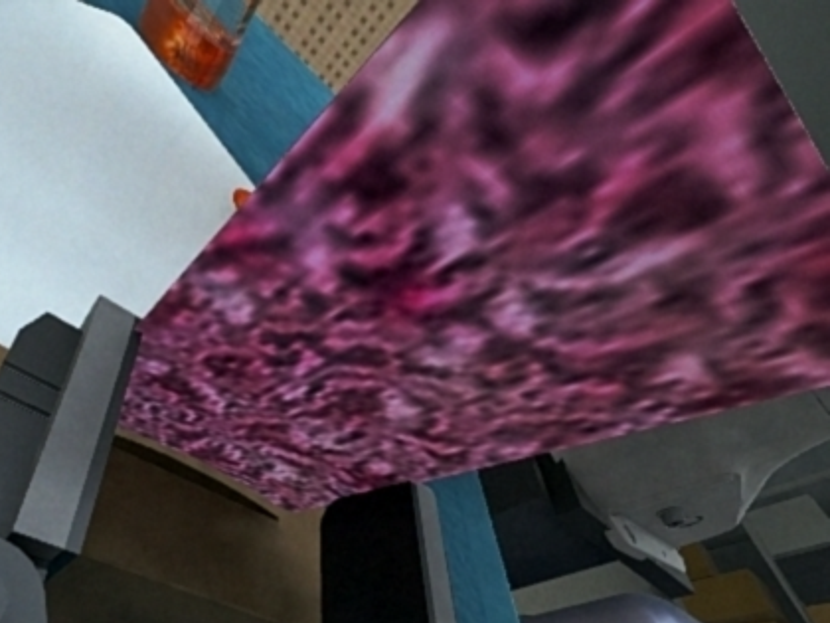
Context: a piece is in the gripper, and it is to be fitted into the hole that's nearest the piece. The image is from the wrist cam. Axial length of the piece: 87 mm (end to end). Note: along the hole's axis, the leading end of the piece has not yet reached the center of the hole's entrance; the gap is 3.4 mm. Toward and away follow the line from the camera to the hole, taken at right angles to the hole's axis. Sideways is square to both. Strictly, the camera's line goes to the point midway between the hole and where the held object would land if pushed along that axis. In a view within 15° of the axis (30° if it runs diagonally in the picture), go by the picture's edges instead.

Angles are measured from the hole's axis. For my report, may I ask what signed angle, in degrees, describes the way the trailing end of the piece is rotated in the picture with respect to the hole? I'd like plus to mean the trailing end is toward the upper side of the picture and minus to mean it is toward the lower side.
-7.8°
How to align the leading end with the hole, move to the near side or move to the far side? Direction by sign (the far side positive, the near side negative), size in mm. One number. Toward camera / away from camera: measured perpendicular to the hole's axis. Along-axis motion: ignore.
-0.2
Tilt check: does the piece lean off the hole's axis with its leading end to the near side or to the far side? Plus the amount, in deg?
Far side, 15.0°
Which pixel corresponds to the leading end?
[189, 461]
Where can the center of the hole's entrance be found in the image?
[179, 468]
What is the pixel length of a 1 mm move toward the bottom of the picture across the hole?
4.6
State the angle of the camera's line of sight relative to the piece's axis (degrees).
32.0°
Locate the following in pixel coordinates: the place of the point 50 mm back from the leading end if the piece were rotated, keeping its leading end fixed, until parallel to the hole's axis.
[382, 297]
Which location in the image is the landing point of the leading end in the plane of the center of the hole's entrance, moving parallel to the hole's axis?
[180, 468]
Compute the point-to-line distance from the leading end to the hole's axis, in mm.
0.2 mm
